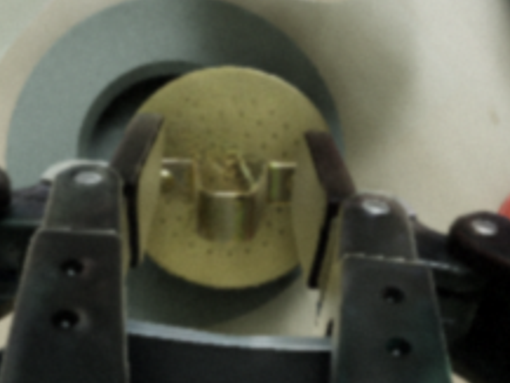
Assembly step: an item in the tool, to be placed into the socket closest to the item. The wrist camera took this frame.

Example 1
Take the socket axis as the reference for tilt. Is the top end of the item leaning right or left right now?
Left
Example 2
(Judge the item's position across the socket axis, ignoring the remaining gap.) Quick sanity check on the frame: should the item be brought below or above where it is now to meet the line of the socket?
Above
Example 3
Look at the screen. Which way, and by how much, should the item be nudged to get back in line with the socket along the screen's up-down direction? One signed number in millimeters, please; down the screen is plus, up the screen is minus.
-9 mm
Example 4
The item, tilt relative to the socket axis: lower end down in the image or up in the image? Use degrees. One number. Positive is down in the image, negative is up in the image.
-14
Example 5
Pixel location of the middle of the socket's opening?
(172, 154)
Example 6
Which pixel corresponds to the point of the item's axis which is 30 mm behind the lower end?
(231, 205)
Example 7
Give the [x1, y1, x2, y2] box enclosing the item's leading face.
[117, 67, 338, 285]
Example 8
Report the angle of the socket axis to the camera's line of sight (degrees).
8 degrees
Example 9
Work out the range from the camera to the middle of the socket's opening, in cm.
16.0 cm
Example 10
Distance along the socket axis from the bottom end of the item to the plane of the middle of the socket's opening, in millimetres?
Unclear from nearly end-on: roughly 12 to 29 mm. A side view would settle it.
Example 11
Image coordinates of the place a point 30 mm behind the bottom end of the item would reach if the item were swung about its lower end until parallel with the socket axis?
(236, 170)
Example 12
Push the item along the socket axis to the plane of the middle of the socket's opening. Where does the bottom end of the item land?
(224, 186)
